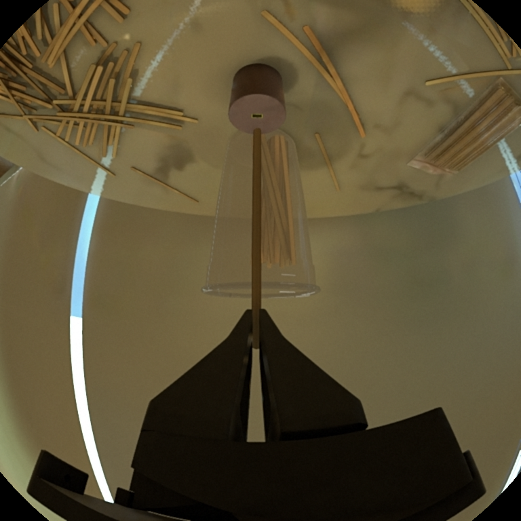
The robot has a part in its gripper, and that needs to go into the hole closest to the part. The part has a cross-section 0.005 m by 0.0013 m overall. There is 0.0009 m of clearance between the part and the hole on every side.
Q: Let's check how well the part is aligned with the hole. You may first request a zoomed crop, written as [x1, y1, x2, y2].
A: [200, 90, 300, 190]
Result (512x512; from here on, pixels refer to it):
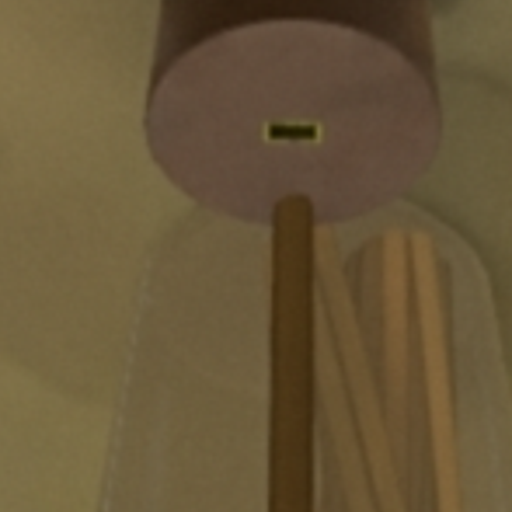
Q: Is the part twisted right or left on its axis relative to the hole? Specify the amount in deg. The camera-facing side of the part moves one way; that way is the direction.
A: Hard to tell from this view: somewhere between 49 degrees left and 17 degrees left. I'd look again from closer, or from another side.
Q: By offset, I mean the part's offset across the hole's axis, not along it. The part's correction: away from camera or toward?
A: Away from the camera.
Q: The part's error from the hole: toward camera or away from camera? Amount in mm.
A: Toward camera, 3.7 mm.
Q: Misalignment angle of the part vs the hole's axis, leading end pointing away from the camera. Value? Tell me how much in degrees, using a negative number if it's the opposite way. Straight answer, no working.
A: -5
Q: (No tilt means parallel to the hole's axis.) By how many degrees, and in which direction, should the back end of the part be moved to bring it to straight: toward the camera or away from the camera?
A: 5°, toward the camera
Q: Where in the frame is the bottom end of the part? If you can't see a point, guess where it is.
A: [294, 196]
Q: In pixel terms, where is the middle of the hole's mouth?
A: [293, 131]
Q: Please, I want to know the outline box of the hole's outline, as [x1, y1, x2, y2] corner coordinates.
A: [267, 123, 318, 140]
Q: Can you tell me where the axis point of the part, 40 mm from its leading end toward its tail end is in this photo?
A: [291, 466]
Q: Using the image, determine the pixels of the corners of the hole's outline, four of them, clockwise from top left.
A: [268, 123], [318, 124], [317, 140], [267, 139]
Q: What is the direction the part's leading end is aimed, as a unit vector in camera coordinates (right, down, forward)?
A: [0.00, -0.99, 0.13]
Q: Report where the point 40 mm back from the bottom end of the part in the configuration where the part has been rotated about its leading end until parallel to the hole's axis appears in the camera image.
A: [291, 450]
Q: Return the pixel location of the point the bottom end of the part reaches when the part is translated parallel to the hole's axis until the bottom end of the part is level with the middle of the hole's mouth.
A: [295, 112]
